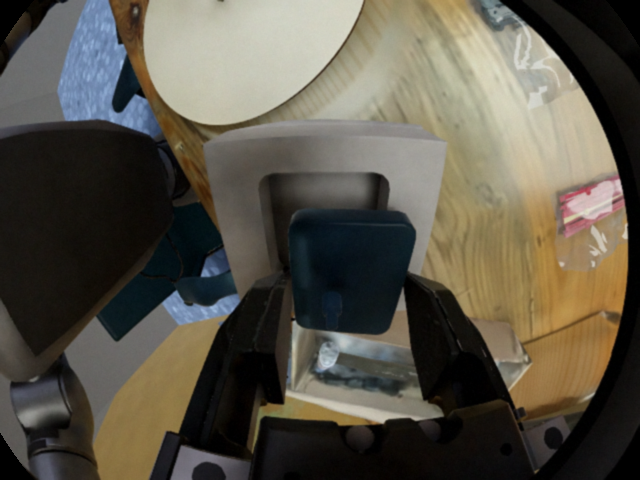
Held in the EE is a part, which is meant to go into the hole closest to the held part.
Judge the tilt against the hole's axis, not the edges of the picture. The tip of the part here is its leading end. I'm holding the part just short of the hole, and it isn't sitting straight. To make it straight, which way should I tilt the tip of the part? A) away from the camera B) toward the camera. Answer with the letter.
B
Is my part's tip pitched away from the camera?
Yes.
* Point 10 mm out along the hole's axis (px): (324, 258)
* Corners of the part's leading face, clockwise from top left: (290, 207), (411, 210), (388, 318), (297, 317)
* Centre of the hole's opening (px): (324, 244)
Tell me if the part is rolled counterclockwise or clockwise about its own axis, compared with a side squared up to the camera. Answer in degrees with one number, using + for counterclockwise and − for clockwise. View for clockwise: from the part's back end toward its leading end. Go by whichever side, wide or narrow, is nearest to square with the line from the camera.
-8
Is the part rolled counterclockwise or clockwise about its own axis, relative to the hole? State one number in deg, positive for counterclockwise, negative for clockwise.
-1
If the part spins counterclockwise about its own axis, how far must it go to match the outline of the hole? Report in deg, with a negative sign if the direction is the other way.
+1
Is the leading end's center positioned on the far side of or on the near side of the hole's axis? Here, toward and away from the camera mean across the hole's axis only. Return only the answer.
Far side
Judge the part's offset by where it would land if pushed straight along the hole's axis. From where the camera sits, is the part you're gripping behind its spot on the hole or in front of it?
Behind
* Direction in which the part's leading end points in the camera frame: [0.03, -0.51, 0.86]
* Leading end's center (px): (347, 272)
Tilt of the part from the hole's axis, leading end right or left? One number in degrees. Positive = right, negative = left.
0
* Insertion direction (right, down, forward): [0.03, -0.55, 0.83]
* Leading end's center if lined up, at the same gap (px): (324, 255)
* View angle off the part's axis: 38°
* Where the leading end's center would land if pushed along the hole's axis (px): (346, 261)
